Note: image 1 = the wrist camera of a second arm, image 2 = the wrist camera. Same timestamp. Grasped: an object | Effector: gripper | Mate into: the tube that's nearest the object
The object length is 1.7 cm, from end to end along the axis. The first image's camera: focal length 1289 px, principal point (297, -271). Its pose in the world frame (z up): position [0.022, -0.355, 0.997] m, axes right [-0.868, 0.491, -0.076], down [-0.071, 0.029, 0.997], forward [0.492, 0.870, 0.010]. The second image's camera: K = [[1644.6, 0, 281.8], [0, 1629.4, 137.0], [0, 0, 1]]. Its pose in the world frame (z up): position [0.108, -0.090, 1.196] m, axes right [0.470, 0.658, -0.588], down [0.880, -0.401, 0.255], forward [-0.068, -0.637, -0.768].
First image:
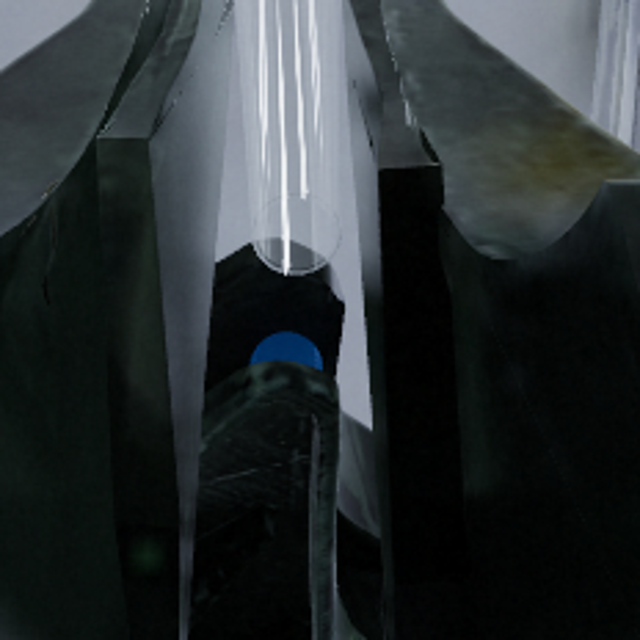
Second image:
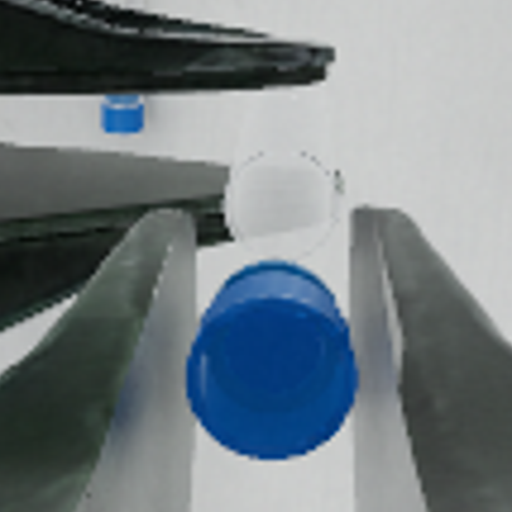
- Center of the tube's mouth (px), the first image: (296, 232)
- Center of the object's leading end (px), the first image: (285, 362)
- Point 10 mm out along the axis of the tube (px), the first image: (298, 274)
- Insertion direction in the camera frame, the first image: [-0.02, -0.80, -0.59]
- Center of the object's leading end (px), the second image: (275, 317)
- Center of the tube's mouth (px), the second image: (281, 206)
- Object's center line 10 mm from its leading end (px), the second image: (272, 353)
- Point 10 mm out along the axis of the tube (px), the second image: (280, 228)
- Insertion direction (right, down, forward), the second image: [0.01, -0.17, 0.98]
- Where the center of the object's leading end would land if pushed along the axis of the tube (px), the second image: (280, 228)
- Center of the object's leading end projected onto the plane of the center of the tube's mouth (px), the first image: (278, 235)
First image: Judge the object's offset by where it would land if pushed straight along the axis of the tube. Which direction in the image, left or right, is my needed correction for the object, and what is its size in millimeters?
Right, 2.4 mm
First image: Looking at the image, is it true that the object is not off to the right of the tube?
Yes
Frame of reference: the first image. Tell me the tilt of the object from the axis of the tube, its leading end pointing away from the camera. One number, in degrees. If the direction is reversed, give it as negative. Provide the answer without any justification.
0
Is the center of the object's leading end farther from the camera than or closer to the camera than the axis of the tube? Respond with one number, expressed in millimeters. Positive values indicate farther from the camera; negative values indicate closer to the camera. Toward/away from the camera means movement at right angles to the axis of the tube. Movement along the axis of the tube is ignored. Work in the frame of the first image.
-0.2
